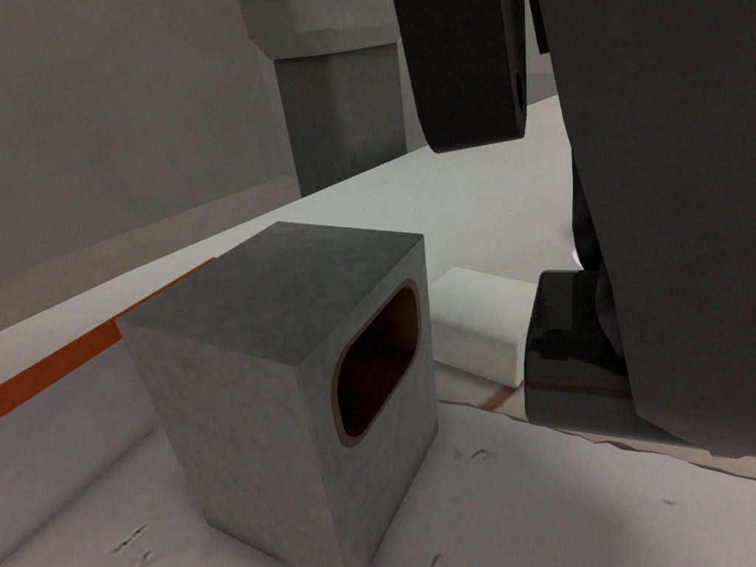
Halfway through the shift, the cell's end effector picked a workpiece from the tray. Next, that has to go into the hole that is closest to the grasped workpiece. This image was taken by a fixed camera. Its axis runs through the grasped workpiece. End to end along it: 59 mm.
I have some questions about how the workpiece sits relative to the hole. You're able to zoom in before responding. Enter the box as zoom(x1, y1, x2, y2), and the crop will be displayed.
zoom(240, 60, 670, 490)
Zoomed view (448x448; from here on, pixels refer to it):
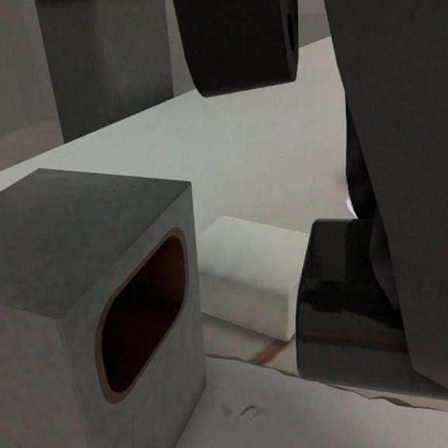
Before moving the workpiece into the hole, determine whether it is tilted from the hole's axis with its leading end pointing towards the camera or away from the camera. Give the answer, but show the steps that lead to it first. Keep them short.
If it were straight, the workpiece would be seen about 82° from end-on
It's seen about 84° from end-on
Its back end leans 84 - 82 = 2° away from the camera, so its leading end points towards the camera
Answer: Towards
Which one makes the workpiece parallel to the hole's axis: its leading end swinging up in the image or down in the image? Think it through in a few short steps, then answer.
Leading end at [306, 292]
10 mm back along its center line: [362, 296]
If it were straight, that would be at [362, 301]
The difference has a component of 5.7 px up in the image
At about 5.37 px/mm, that's 5.7 / 5.37 = 1.1 mm
Its back end leans asin(1.1 / 10) = 6° that way, so its leading end points down in the image
Answer: Up
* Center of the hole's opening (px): [149, 309]
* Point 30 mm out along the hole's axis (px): [286, 339]
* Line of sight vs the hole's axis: 65 degrees
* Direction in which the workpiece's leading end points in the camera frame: [-0.91, -0.03, 0.41]
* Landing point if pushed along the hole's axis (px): [157, 265]
